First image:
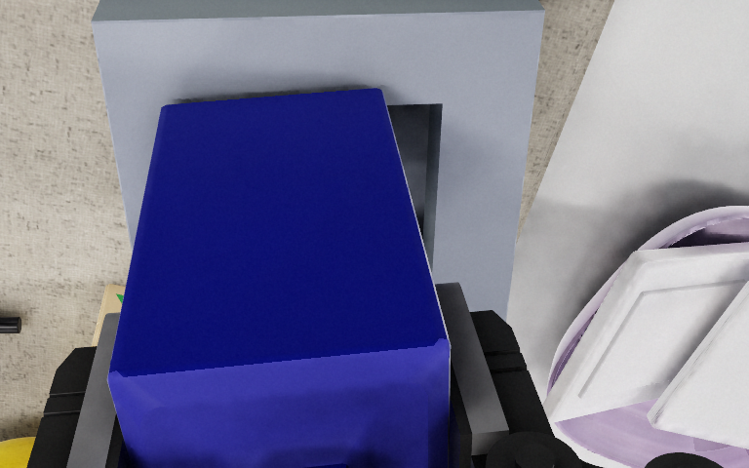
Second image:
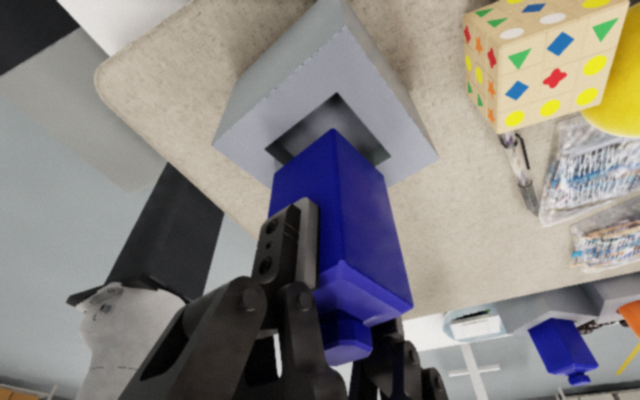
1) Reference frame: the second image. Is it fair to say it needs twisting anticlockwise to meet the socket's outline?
No
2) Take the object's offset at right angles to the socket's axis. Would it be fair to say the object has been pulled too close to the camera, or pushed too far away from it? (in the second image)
pushed
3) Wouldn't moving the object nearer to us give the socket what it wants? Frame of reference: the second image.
Yes
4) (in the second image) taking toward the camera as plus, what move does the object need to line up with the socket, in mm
+12 mm
